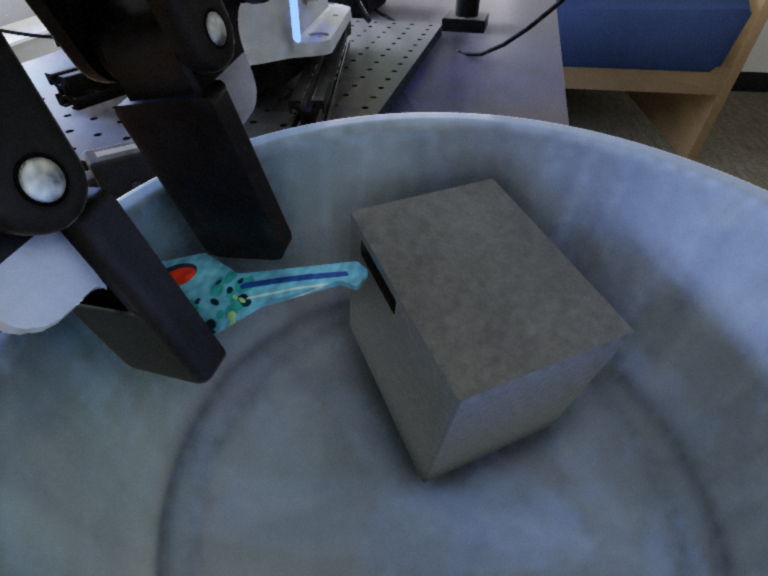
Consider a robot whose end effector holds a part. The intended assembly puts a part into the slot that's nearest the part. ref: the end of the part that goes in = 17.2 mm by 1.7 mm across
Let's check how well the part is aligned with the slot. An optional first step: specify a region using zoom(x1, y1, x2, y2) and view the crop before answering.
zoom(110, 200, 460, 550)
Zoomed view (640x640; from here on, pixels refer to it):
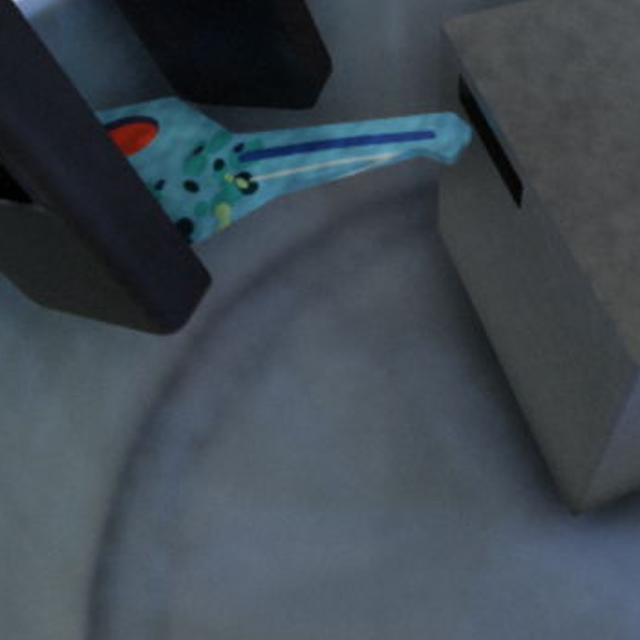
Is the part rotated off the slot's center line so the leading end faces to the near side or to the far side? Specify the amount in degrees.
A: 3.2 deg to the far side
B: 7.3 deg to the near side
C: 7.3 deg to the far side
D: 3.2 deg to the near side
D
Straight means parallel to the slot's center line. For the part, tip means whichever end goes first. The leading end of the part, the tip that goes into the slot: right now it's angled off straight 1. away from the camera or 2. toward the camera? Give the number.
2
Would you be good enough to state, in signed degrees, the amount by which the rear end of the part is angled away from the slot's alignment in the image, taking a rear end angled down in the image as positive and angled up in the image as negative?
-6.1°
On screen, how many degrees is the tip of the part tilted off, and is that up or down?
6.1°, down
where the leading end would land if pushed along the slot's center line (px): (481, 127)
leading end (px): (471, 130)
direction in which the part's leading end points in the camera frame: [0.95, -0.17, 0.25]
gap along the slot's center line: 1.4 mm
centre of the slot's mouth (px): (488, 138)
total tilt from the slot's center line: 6.9 deg
